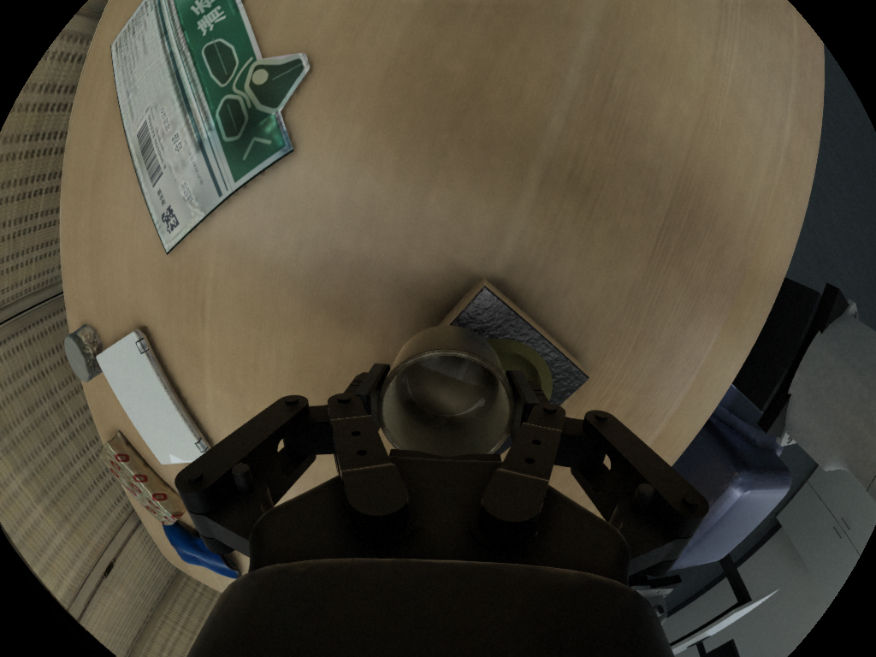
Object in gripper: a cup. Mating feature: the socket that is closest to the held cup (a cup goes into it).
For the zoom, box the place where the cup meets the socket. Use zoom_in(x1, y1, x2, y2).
zoom_in(230, 160, 580, 510)
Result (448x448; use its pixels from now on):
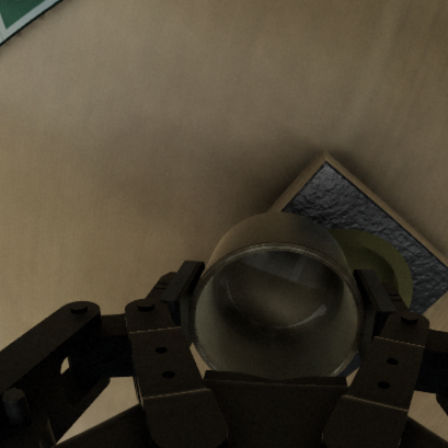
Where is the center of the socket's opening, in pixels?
(337, 298)
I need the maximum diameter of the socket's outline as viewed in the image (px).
123 px
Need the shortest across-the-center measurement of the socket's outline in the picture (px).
101 px
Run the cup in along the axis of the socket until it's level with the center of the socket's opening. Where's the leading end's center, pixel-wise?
(279, 254)
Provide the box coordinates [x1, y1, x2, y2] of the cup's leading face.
[210, 211, 347, 337]
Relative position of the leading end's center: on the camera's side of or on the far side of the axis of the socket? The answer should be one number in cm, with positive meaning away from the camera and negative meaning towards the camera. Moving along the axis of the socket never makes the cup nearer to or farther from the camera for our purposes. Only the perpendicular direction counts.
-2.61
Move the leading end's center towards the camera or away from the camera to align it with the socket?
away
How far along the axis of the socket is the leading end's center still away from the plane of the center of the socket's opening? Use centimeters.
2.02 cm
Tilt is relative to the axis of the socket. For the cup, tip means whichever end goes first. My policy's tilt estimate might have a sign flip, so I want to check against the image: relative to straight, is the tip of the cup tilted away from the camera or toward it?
The tip is tilted away from the camera.
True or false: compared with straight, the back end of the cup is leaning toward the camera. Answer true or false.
true
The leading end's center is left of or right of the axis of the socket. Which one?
left
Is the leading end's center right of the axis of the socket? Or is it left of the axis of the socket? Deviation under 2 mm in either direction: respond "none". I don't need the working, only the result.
left
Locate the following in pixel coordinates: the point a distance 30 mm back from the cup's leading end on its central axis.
(276, 314)
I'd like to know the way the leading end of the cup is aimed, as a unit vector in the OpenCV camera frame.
[0.04, -0.26, 0.96]
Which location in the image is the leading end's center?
(278, 278)
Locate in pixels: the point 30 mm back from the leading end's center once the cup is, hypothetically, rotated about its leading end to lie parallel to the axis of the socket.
(276, 324)
